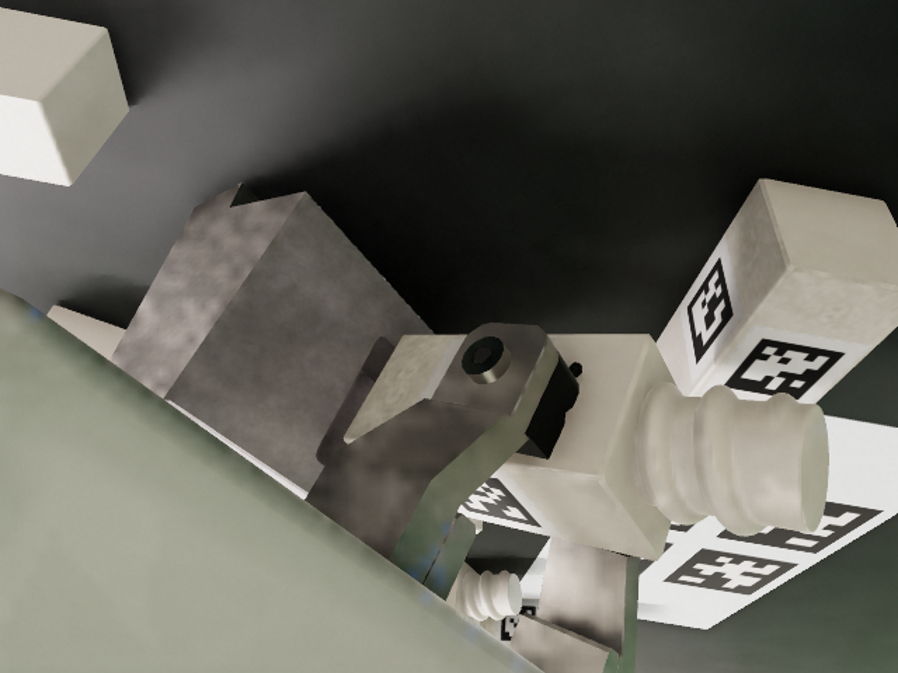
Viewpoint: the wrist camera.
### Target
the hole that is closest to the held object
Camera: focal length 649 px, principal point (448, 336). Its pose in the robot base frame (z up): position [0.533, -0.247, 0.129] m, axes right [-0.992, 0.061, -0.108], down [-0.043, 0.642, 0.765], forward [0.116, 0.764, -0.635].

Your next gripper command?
Turn the held object 3.6 deg counterclockwise, as seen from its rear end. Shift the held object 3 mm toward the bottom of the picture and 2 mm to the near side. Then guide it straight in.
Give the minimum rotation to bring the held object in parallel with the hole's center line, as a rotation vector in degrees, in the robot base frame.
[0, 0, -1]
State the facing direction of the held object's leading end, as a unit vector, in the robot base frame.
[0.83, 0.45, -0.33]
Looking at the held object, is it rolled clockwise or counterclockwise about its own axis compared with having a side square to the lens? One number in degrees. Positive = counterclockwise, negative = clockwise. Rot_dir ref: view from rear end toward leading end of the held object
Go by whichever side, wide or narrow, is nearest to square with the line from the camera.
-29.4
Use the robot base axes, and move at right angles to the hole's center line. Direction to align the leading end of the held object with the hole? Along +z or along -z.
+z
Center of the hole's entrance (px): (390, 428)
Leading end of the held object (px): (408, 420)
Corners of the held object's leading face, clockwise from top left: (402, 333), (463, 405), (413, 505), (340, 438)
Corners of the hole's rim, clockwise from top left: (380, 332), (453, 405), (400, 521), (312, 457)
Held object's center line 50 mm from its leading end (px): (594, 442)
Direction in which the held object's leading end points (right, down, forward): [-0.76, 0.00, 0.65]
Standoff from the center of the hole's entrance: 3 mm
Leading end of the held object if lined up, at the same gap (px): (400, 430)
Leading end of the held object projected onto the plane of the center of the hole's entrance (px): (398, 418)
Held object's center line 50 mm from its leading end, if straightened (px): (594, 445)
